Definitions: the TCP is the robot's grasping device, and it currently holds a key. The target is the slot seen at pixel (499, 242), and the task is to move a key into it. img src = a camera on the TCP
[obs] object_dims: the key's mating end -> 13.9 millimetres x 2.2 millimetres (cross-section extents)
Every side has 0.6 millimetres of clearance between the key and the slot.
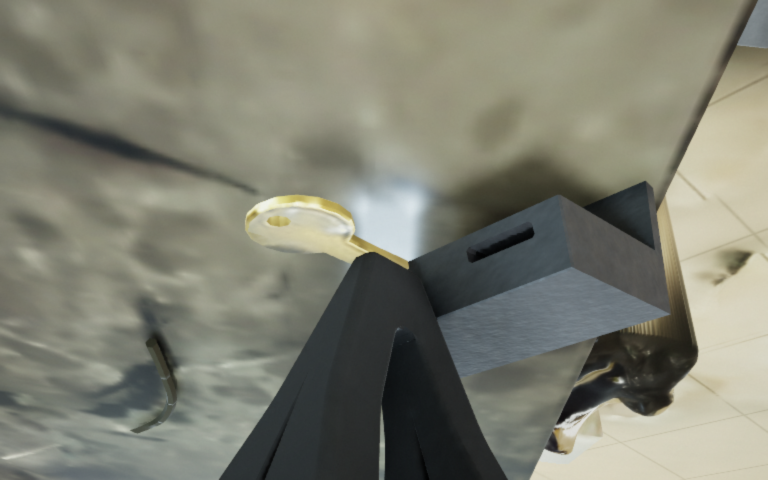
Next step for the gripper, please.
Swing the key's rear end 3° toward the bottom of the picture, pivoting on its leading end. Move the key 12.1 mm toward the top of the picture and 16.9 mm nearer to the camera. Then guide it straight in.
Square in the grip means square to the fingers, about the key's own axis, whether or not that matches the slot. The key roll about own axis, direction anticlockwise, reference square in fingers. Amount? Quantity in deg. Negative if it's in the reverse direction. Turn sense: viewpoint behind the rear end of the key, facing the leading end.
0
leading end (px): (397,270)
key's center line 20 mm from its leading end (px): (322,236)
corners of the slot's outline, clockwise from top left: (466,248), (532,219), (535,236), (468,264)
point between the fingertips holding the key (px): (388,263)
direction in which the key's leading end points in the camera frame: [0.69, 0.33, 0.65]
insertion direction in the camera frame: [0.69, 0.28, 0.67]
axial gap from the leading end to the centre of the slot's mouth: 5.1 mm
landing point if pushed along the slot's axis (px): (415,276)
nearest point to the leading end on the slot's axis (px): (482,235)
